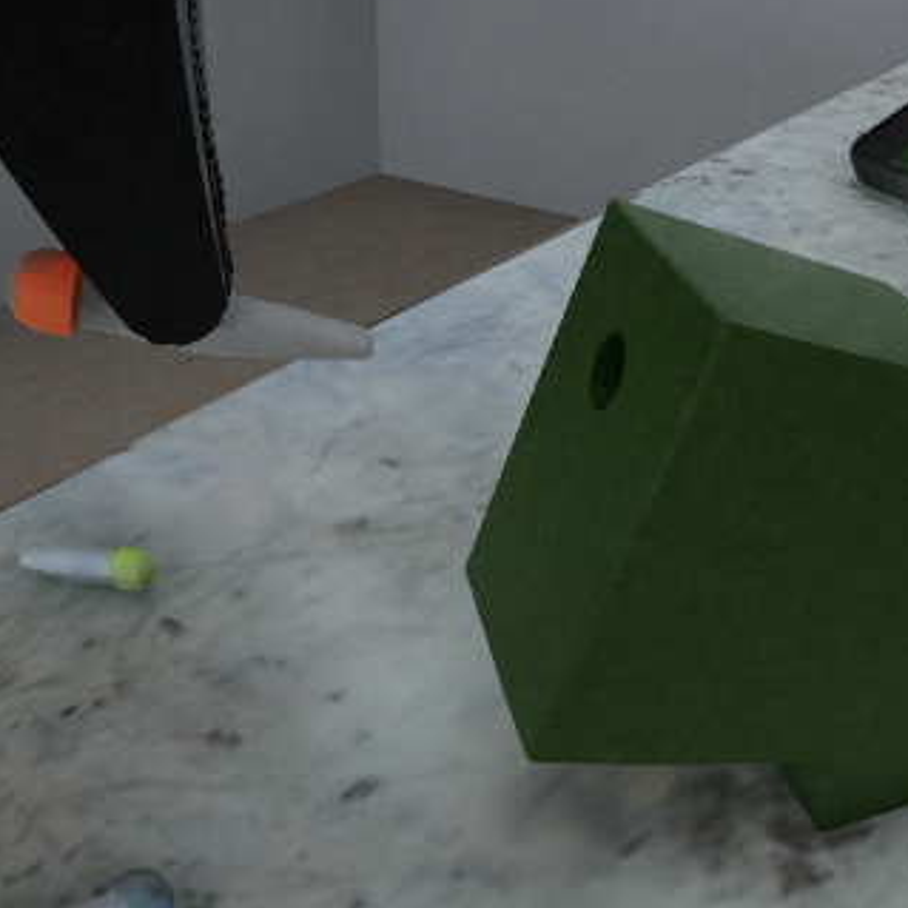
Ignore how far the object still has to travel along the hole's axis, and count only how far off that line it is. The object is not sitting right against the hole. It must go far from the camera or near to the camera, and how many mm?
Far from the camera, by 2.2 mm.

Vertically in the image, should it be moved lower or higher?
Higher

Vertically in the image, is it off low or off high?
Low

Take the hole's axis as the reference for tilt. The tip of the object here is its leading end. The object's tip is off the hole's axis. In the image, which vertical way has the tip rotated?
Up

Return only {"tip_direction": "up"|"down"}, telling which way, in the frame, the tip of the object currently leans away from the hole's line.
{"tip_direction": "up"}
